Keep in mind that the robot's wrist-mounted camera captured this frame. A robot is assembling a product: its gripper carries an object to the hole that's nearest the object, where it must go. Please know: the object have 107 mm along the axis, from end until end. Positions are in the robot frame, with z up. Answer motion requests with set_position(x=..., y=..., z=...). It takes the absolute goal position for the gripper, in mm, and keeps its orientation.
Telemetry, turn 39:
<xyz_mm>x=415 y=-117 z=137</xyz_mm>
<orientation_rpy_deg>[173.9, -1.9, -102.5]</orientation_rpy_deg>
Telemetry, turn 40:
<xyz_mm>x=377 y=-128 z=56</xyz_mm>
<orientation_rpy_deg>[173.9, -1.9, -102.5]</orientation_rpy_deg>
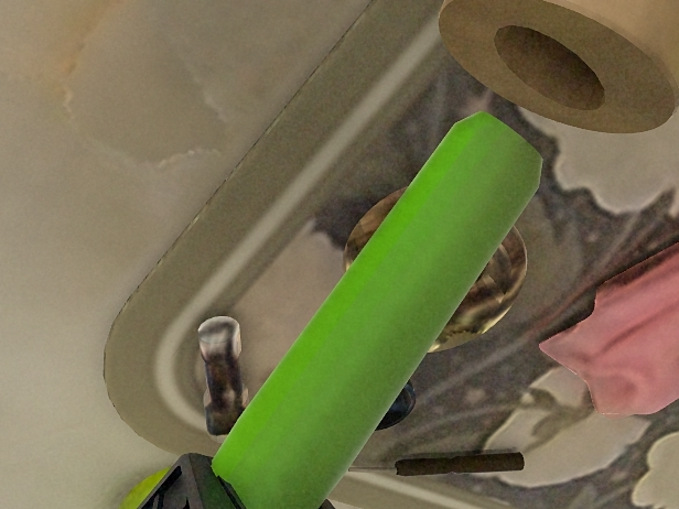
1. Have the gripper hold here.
set_position(x=377, y=-128, z=56)

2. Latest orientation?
[173.9, -1.9, -102.5]
